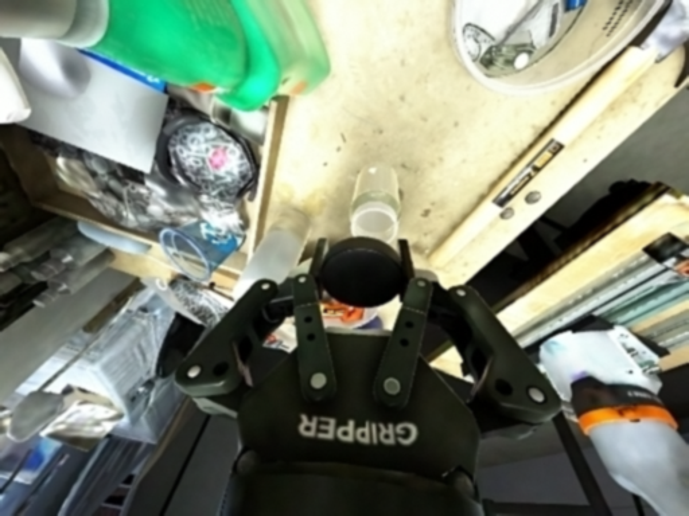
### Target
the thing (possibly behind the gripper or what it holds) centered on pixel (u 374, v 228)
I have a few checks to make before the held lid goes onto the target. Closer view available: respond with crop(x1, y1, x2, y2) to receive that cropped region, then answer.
crop(280, 110, 500, 330)
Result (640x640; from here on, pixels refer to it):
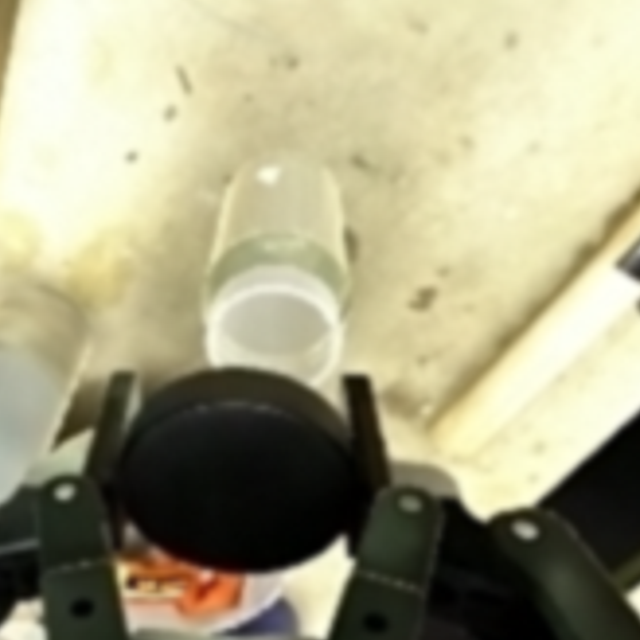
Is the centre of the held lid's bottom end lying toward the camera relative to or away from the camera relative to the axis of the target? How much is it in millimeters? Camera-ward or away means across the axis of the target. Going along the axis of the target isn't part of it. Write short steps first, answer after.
Leading end at (238, 461), target at (272, 344)
Gap along the axis ≈ 67.8 mm
Pushed straight on, it lands at (255, 303)
Its miss has a component of 40.1 px toward the camera
Scale that way ≈ 2.94 px/mm
Offset = 40.1 / 2.94 = 13.6 mm
So: 13.6 mm toward
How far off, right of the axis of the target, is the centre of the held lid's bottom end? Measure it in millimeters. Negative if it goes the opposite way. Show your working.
Leading end at (238, 461), target at (272, 344)
Gap along the axis ≈ 67.8 mm
Pushed straight on, it lands at (255, 303)
Its miss has a component of 21.1 px left
Scale that way ≈ 3.43 px/mm
Offset = 21.1 / 3.43 = 6.2 mm
So: -6.2
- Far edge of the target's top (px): (267, 398)
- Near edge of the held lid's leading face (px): (244, 366)
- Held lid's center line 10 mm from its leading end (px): (235, 493)
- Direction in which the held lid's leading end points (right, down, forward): [0.11, -0.63, 0.77]
